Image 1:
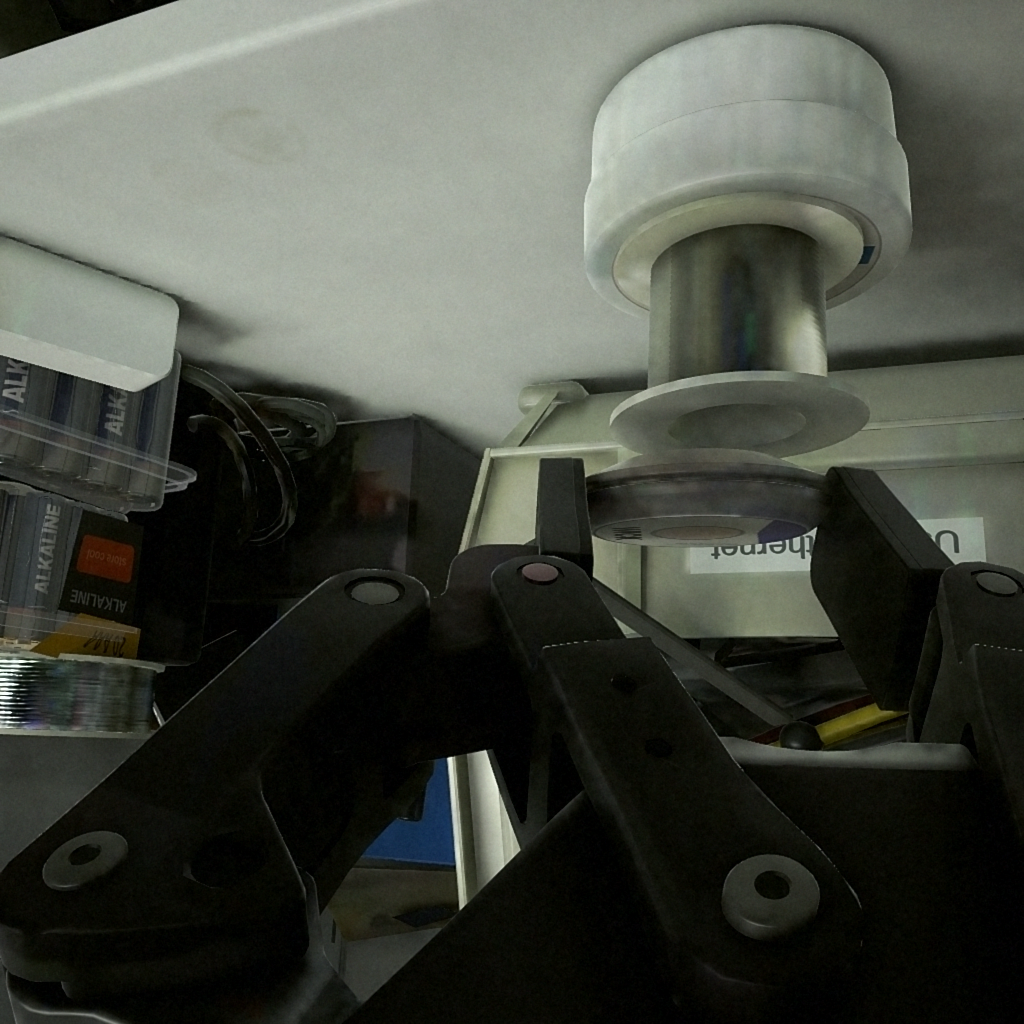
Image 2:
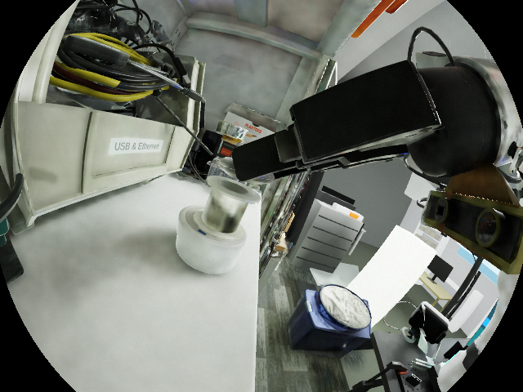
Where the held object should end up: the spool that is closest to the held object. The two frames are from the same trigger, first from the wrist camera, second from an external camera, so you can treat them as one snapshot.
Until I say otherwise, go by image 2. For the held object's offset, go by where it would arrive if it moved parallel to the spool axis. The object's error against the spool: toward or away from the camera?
Away
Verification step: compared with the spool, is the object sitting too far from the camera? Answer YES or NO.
YES
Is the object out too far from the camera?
Yes
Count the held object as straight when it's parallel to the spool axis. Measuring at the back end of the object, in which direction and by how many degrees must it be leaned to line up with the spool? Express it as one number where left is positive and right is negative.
-4°
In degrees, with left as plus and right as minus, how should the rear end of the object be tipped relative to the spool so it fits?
-4°
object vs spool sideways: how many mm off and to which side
5 mm, right
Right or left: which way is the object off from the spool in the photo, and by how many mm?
Right, 5 mm
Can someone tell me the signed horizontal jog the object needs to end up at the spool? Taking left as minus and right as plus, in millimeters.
-5 mm
